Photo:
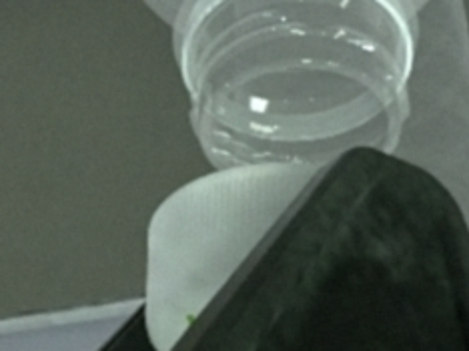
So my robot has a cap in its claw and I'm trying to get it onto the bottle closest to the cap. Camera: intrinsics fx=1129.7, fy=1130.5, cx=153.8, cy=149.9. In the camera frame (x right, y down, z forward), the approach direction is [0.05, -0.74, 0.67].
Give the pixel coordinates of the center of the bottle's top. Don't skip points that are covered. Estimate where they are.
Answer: (299, 133)

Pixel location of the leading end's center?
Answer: (284, 239)

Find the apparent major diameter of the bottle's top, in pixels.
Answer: 204 px

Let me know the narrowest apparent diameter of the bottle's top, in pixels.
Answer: 138 px

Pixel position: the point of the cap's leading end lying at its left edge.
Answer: (149, 242)

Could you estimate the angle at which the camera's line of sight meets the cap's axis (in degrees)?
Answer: 58°

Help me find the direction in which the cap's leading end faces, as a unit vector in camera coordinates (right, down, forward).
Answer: [0.05, -0.81, 0.59]

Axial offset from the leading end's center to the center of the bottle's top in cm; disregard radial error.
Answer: 1.76 cm

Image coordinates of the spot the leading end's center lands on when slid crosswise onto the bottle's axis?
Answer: (304, 247)

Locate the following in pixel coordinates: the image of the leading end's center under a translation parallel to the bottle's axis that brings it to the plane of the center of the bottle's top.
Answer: (280, 125)

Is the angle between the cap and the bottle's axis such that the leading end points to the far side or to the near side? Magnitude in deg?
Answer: Near side, 6°

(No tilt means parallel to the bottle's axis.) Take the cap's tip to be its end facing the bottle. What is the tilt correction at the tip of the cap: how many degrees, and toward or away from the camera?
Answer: 6° away from the camera

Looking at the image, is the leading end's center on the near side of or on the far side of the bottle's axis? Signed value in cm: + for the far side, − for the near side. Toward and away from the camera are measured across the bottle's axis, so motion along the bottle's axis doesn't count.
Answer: -0.15

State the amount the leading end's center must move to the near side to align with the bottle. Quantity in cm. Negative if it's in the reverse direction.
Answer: -0.15

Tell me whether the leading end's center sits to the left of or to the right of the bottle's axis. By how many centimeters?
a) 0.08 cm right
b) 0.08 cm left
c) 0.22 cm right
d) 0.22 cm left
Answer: d
